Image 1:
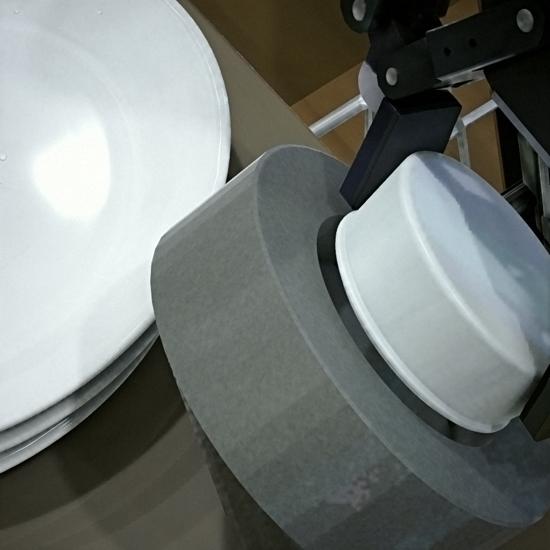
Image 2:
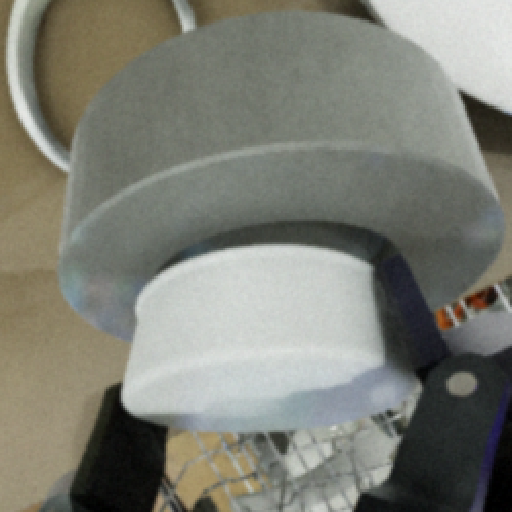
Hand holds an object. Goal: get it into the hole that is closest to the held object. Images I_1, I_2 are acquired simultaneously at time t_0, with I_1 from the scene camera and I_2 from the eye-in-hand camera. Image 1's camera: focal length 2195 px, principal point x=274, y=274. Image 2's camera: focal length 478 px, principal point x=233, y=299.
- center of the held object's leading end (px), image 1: x=418, y=325
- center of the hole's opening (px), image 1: x=410, y=328
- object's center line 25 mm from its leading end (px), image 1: x=491, y=272
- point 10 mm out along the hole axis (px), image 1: x=438, y=308
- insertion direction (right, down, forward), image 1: [-0.73, 0.56, 0.40]
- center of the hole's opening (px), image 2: x=276, y=293
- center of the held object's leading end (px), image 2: x=261, y=304
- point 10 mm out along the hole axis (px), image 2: x=280, y=324
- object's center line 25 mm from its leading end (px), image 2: x=267, y=392
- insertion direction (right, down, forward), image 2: [-0.06, -0.90, 0.43]
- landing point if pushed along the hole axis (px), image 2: x=259, y=289
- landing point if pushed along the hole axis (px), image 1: x=404, y=335

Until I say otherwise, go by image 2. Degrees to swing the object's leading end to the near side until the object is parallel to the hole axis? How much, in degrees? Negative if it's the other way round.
+1

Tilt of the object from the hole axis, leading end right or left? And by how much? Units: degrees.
right, 1°

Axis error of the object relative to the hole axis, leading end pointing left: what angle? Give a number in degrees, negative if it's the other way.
-1

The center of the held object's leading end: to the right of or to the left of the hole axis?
left

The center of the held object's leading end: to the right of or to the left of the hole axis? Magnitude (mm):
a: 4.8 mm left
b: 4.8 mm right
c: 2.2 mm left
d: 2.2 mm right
a

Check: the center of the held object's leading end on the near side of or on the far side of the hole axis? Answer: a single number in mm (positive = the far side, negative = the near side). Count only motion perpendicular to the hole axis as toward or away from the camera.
-4.0

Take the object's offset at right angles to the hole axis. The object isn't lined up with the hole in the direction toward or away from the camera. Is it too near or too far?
Too near
